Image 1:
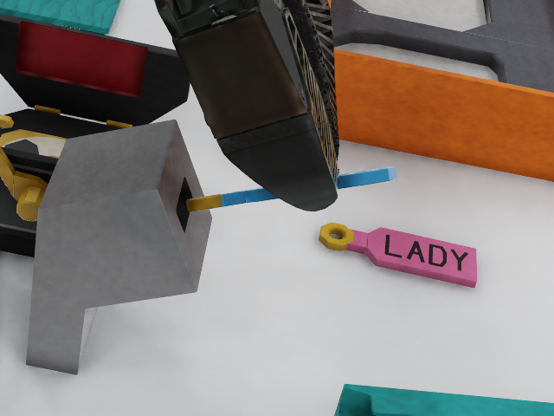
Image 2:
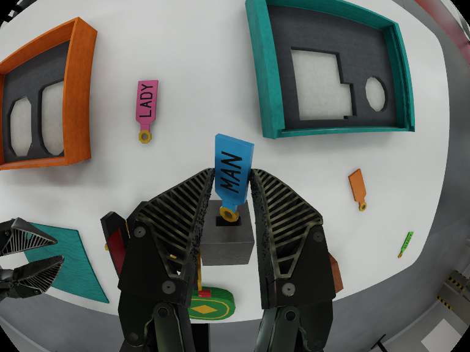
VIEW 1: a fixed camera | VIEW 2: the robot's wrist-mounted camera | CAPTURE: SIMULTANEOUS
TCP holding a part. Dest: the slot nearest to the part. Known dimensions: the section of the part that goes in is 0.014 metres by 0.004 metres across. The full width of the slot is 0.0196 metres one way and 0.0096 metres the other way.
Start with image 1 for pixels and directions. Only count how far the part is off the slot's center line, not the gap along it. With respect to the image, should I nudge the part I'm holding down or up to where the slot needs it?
up
